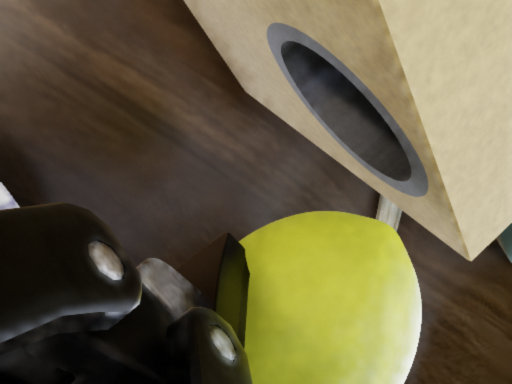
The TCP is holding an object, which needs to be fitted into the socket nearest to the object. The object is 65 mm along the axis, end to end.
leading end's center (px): [391, 228]
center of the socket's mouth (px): [343, 113]
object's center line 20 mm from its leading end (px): [332, 294]
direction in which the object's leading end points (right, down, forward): [0.69, -0.70, 0.18]
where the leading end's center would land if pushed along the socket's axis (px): [442, 180]
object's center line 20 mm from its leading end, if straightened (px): [326, 289]

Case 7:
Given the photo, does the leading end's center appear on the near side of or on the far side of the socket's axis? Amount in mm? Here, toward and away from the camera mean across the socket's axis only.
near side, 20.7 mm

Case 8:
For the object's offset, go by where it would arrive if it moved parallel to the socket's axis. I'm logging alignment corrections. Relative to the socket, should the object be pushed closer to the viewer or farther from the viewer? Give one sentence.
It should be pushed farther from the viewer.

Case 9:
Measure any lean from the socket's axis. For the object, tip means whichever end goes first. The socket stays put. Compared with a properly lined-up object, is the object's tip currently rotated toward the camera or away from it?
The tip is rotated 7° away from the camera.

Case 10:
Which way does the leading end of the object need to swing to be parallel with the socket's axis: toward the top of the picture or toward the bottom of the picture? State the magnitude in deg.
down, 4°

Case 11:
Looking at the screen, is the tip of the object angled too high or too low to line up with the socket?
Too high
